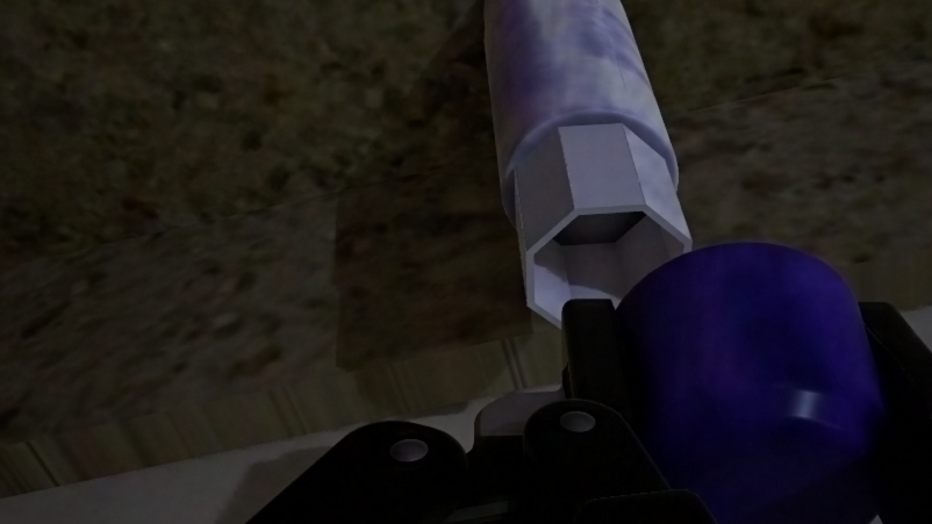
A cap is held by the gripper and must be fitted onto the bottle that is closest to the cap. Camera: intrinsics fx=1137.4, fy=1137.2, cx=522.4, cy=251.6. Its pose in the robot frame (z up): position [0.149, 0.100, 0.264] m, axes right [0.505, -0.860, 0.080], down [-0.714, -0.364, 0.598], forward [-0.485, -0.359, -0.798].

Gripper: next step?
Tilt the cap's rear end 5.3° to the right and 4.2° toward the viewer, pivoting on its leading end. Move the cap 16.1 mm to the left and 11.2 mm away from the viewer. Then slide it straight on.
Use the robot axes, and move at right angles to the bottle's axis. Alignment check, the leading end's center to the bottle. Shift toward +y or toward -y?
+y
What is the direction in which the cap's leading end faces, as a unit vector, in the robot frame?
[0.12, -0.01, -0.99]
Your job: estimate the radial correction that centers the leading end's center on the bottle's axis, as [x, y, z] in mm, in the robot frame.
[-19.4, 2.8, 0.0]
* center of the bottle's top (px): (609, 273)
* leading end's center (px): (730, 328)
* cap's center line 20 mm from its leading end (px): (752, 437)
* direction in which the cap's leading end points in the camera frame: [-0.01, -0.67, 0.74]
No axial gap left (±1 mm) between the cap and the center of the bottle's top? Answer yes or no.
no
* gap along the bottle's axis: 33.9 mm
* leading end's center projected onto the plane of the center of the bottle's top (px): (685, 198)
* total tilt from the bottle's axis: 6.8°
